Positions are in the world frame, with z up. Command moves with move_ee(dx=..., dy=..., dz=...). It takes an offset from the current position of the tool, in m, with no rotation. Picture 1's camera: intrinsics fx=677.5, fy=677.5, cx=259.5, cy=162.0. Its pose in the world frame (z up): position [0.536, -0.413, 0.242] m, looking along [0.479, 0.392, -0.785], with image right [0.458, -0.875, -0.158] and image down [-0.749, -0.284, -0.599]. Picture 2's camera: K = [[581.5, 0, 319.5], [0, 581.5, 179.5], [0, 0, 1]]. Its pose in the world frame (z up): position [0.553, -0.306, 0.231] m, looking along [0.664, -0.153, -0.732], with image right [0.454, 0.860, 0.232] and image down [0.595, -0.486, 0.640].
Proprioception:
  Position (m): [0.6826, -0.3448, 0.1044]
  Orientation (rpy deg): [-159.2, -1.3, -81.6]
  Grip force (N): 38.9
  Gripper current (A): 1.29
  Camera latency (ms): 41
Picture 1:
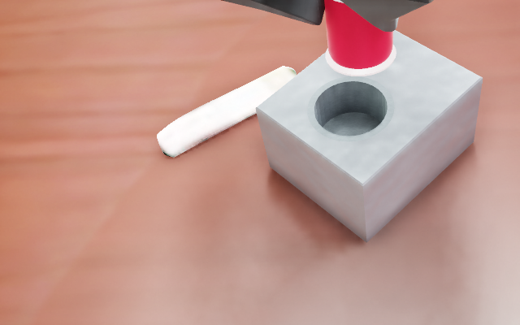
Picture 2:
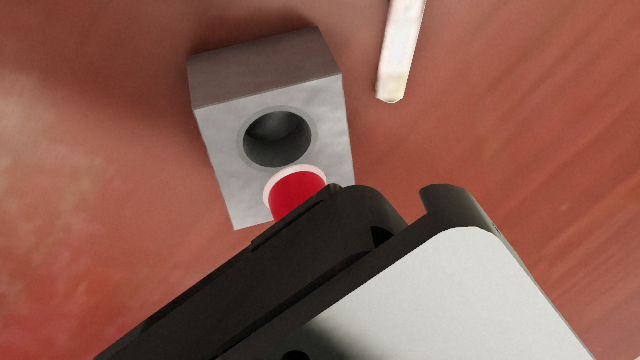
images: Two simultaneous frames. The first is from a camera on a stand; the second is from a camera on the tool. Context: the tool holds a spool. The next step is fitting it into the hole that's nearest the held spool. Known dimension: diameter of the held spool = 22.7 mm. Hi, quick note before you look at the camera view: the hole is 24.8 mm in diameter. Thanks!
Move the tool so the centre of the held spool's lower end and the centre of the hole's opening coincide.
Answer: move_ee(dx=-0.0074, dy=0.0015, dz=-0.0183)

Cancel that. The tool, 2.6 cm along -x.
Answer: move_ee(dx=-0.0260, dy=0.0000, dz=0.0000)
